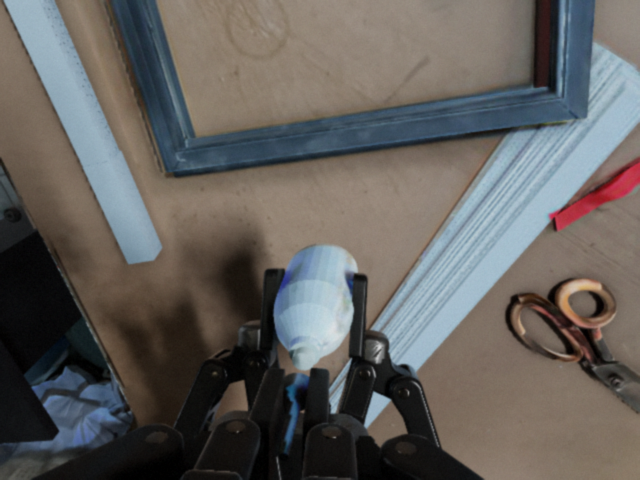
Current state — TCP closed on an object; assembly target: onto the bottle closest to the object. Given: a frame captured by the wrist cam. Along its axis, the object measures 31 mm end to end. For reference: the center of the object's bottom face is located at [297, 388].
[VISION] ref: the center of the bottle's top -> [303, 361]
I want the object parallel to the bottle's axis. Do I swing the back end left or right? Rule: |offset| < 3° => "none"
none

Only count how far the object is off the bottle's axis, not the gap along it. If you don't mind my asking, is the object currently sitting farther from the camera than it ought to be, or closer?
closer

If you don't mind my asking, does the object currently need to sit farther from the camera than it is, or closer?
farther

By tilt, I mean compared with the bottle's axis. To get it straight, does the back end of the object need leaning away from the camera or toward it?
Away from the camera

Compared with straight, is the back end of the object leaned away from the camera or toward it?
Toward the camera
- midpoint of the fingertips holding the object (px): [297, 395]
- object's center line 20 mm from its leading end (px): [289, 427]
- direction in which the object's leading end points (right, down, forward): [0.09, -0.32, 0.94]
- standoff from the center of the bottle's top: 1.9 cm
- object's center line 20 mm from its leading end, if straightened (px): [287, 434]
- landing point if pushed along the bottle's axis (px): [305, 353]
